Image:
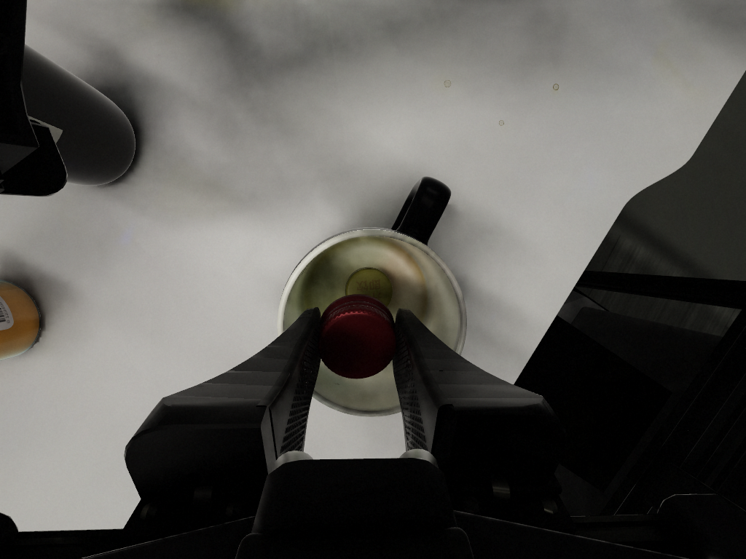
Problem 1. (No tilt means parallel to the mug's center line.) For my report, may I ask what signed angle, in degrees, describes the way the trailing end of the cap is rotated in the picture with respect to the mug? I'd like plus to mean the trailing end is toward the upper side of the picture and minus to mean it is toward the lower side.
-14°
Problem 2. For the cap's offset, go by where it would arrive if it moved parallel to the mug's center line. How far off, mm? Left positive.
7.1 mm
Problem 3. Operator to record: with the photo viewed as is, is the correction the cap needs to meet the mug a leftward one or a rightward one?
Rightward
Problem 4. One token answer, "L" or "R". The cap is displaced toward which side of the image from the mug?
L
